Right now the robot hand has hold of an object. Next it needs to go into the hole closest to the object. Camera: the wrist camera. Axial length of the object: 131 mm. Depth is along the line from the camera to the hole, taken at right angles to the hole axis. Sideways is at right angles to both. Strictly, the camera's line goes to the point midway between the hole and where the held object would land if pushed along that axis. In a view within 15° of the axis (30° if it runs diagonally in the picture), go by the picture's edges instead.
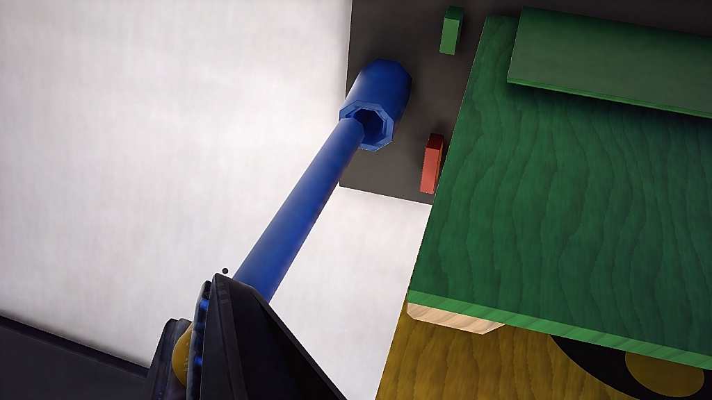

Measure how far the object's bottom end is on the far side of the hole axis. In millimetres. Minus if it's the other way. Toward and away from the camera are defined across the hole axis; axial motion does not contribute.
-2.1
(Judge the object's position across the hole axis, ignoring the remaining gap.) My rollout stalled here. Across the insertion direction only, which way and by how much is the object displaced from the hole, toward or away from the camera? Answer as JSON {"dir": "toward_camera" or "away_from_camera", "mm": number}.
{"dir": "toward_camera", "mm": 2.1}
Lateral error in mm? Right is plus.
-3.7 mm
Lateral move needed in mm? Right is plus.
3.7 mm
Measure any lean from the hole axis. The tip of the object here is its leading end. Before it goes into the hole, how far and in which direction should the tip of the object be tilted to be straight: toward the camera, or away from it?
11° toward the camera
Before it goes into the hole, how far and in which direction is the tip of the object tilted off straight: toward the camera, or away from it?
11° away from the camera
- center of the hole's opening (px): (365, 126)
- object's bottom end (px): (351, 128)
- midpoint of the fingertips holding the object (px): (198, 312)
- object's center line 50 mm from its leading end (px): (311, 192)
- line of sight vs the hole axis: 33°
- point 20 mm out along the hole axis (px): (350, 159)
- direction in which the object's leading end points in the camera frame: [0.20, -0.41, 0.89]
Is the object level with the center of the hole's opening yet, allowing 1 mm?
no
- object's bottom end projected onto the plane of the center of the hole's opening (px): (357, 116)
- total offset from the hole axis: 4.2 mm
